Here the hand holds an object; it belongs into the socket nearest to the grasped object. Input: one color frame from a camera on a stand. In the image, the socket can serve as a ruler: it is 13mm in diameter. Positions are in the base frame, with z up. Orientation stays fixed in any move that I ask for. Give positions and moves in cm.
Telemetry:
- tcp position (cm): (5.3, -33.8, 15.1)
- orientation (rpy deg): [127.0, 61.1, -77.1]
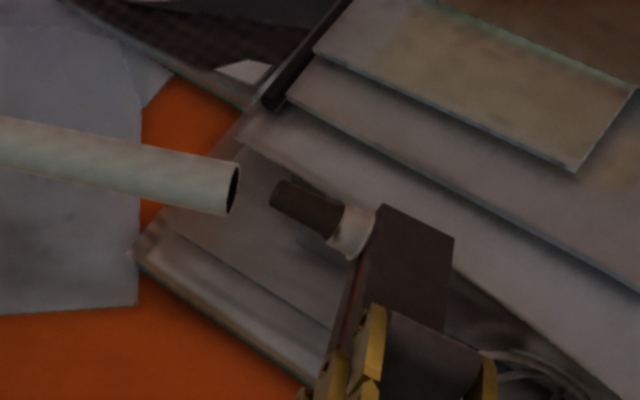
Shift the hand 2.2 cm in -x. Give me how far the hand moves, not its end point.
(-2.2, 0.0, 0.0)
